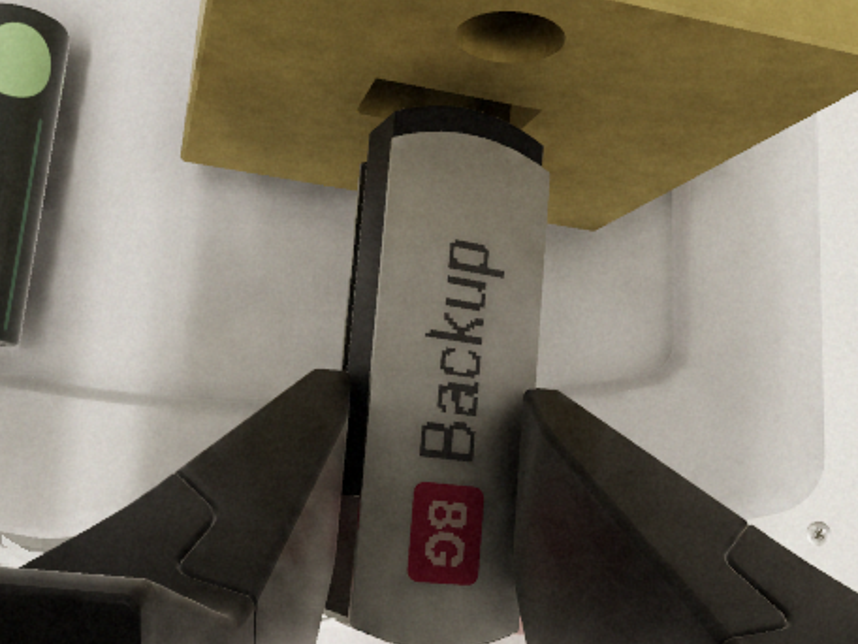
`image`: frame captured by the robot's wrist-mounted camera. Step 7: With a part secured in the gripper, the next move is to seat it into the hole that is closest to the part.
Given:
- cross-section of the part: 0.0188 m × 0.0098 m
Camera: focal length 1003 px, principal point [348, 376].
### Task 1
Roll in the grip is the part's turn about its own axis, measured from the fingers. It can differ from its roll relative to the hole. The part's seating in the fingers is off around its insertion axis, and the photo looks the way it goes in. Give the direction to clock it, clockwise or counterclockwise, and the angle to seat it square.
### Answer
counterclockwise, 20°

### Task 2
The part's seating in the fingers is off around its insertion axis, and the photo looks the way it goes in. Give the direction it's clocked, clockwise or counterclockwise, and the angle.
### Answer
clockwise, 20°

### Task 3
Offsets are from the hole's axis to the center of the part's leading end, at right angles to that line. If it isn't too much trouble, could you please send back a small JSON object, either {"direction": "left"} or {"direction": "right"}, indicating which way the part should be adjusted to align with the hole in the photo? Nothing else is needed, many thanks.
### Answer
{"direction": "left"}

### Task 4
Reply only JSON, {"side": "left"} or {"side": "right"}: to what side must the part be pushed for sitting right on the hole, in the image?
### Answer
{"side": "left"}

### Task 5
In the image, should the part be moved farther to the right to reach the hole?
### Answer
No

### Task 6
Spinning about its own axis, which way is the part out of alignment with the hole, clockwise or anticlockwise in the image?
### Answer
It's out clockwise.

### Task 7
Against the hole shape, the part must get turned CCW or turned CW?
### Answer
CCW

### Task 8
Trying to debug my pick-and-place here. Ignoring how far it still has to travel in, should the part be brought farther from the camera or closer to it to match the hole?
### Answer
Farther
